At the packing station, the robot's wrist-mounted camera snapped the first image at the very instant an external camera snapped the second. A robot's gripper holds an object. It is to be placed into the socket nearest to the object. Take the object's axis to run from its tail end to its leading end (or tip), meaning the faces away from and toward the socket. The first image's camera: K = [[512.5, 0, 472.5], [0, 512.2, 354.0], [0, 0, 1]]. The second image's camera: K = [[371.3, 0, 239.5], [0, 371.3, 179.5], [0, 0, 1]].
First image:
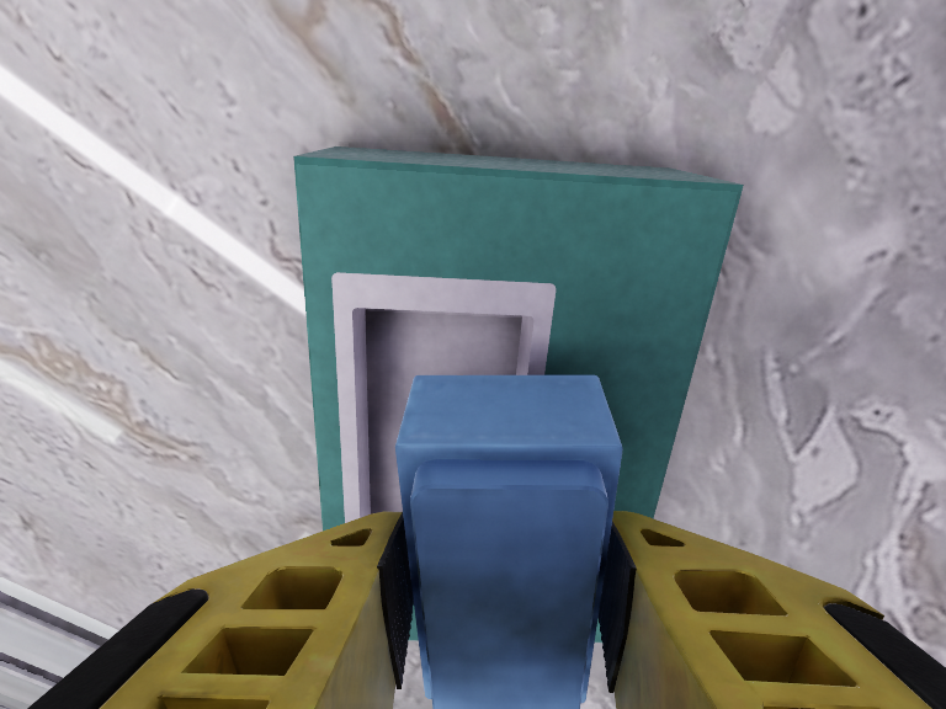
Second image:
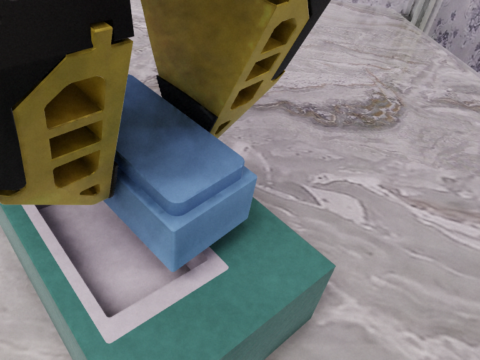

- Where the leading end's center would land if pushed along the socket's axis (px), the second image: (150, 210)
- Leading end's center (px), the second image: (150, 184)
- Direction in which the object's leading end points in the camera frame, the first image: [0.04, -0.48, 0.88]
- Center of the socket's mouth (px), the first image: (438, 456)
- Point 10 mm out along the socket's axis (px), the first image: (436, 486)
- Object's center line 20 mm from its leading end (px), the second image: (147, 138)
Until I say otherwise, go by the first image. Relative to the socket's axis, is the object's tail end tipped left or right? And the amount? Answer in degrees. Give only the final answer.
Left, 4 deg
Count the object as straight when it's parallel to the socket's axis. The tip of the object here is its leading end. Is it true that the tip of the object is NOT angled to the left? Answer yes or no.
yes
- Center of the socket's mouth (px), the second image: (109, 219)
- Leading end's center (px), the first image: (504, 511)
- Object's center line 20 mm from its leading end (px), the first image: (506, 601)
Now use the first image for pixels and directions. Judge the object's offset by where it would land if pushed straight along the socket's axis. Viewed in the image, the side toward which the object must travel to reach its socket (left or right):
Left
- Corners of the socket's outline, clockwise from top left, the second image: (21, 184), (110, 155), (208, 259), (108, 318)
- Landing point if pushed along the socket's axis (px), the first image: (499, 472)
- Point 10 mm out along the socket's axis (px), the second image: (107, 198)
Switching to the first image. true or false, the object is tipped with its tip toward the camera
true
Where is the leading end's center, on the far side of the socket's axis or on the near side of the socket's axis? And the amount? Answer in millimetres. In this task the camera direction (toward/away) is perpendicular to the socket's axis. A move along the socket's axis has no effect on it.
Far side, 5.1 mm
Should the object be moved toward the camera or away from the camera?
toward the camera
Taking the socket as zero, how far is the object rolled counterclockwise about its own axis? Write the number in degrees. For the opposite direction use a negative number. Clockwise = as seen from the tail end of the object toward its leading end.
5
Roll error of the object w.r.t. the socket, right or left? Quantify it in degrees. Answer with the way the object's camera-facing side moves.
Left, 5 deg
